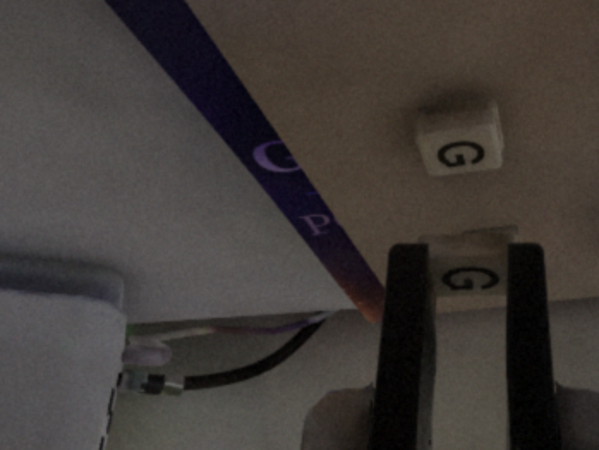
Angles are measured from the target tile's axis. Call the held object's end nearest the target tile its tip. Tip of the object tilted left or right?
Right

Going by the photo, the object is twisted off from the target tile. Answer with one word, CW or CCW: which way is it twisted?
CW

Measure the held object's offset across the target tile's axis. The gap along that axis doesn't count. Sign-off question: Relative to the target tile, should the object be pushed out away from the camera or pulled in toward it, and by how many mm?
Out away from the camera, 10 mm

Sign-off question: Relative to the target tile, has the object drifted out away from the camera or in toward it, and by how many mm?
In toward the camera, 10 mm

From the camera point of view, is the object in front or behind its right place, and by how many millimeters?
In front, 10 mm
